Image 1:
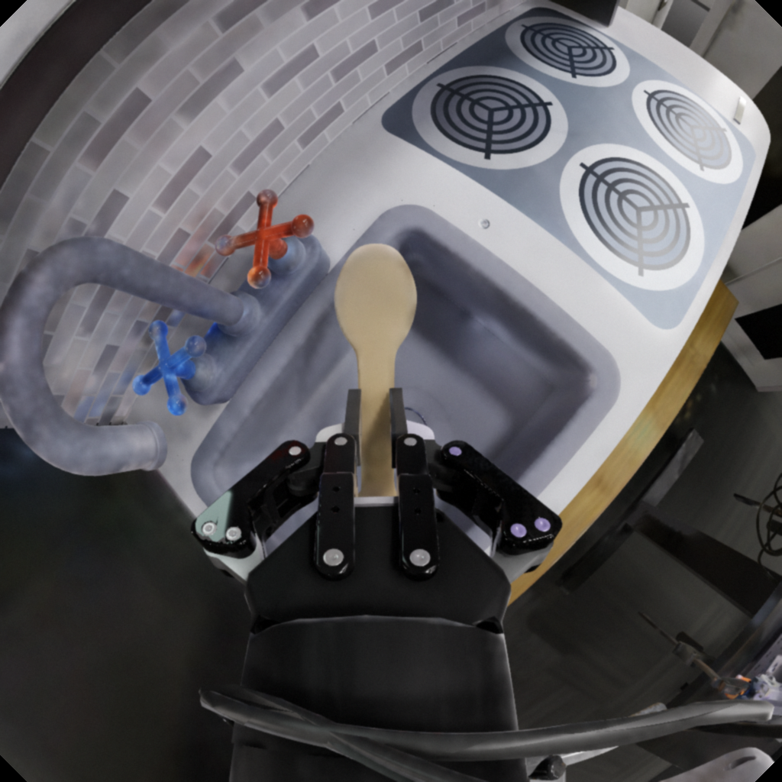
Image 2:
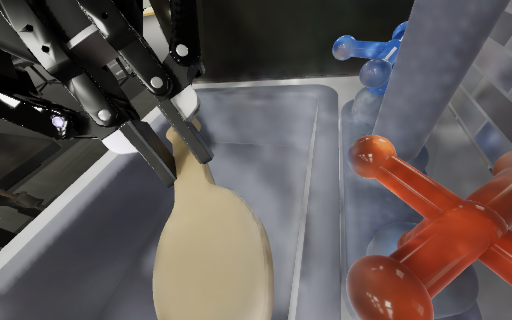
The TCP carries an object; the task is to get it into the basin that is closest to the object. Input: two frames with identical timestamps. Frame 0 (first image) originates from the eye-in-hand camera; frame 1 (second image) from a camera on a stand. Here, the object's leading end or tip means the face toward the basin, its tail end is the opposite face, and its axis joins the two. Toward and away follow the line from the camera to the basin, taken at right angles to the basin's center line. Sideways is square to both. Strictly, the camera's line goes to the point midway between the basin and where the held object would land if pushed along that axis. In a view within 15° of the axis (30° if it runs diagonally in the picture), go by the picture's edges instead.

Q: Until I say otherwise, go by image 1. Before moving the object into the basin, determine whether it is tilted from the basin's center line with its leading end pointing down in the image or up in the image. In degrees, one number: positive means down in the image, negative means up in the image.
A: -9
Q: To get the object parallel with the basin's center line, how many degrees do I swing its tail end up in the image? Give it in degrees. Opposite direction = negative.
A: +9
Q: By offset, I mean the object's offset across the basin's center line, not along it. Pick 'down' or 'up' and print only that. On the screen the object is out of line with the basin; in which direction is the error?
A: up
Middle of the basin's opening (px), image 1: (381, 435)
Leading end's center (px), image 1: (381, 392)
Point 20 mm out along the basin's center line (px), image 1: (373, 439)
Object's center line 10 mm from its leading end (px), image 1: (381, 394)
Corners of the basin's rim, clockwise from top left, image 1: (406, 216), (606, 379), (359, 632), (199, 473)
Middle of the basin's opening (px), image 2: (201, 171)
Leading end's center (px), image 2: (194, 182)
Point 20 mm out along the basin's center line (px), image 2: (190, 152)
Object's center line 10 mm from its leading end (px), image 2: (183, 171)
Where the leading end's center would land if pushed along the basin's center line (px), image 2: (205, 199)
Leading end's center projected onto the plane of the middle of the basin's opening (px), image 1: (387, 393)
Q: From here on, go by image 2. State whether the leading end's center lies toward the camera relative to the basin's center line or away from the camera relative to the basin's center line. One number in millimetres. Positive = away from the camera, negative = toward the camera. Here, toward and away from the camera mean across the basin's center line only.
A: -24.2
